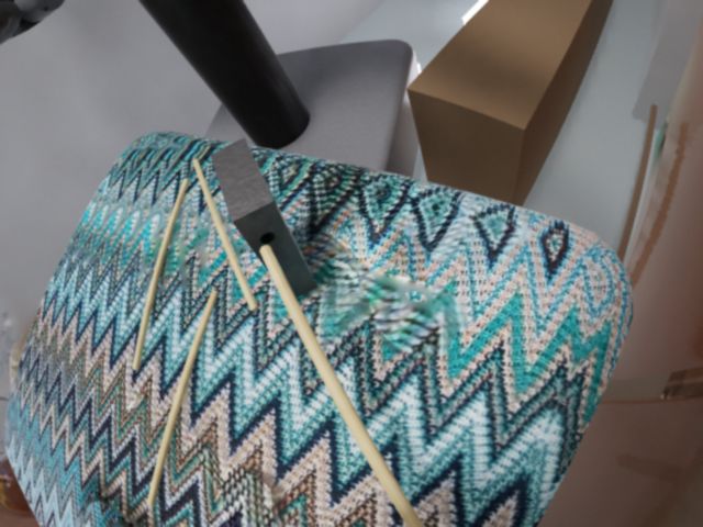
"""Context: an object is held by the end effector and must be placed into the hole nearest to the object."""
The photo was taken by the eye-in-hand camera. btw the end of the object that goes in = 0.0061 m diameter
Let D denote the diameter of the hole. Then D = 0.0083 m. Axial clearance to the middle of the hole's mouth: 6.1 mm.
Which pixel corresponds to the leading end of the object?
x=264, y=247

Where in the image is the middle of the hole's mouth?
x=267, y=238

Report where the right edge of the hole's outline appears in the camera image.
x=275, y=235

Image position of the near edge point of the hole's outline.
x=265, y=233

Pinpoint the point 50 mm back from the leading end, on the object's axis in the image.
x=307, y=335

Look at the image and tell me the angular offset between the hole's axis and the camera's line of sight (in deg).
52.6°

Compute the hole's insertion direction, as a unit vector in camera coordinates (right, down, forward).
[-0.44, -0.77, 0.46]

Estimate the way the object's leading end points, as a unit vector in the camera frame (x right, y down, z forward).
[-0.47, -0.83, 0.30]

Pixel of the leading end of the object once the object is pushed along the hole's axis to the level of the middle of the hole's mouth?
x=260, y=238

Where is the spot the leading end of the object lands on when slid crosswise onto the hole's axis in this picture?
x=271, y=246

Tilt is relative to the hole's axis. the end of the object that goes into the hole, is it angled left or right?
left

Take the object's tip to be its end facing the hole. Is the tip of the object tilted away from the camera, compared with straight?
No

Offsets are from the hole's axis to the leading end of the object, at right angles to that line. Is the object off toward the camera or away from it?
toward

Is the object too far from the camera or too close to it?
Too close to the camera, by 2.1 mm.

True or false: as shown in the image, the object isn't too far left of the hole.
False

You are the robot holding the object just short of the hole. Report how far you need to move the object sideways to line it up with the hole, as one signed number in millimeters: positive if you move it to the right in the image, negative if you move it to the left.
+3.4 mm
